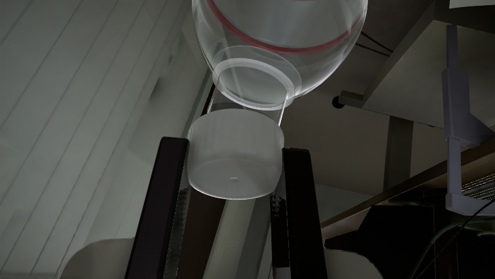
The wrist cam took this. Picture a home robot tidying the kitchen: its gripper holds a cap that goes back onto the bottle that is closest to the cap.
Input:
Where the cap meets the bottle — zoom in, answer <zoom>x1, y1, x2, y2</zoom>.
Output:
<zoom>160, 0, 400, 240</zoom>
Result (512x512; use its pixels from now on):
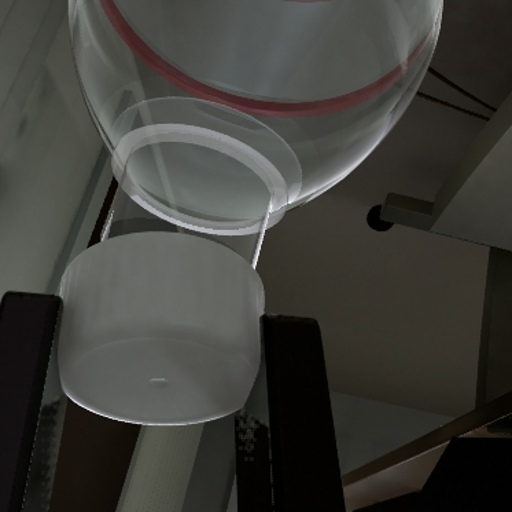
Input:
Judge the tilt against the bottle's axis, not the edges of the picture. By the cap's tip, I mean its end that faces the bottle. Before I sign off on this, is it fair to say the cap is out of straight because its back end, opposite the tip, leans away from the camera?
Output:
No
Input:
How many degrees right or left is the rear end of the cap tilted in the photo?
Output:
12° right.
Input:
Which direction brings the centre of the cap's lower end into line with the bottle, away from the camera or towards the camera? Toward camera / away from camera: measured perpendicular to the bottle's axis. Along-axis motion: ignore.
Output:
Away
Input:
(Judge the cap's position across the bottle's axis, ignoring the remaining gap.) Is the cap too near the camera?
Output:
Yes
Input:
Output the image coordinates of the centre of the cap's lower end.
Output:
(162, 298)
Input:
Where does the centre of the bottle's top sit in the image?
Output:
(197, 190)
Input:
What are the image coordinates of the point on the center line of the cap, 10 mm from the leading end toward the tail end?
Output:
(159, 363)
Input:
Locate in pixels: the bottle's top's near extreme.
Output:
(213, 138)
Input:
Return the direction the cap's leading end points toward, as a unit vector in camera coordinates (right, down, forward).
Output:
[0.02, -0.81, 0.58]
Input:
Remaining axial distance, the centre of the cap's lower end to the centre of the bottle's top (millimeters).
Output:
22.0 mm
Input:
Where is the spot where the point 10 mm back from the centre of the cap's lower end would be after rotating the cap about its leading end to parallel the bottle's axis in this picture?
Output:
(141, 367)
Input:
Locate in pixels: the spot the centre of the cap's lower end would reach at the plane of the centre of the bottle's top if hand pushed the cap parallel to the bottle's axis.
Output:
(204, 166)
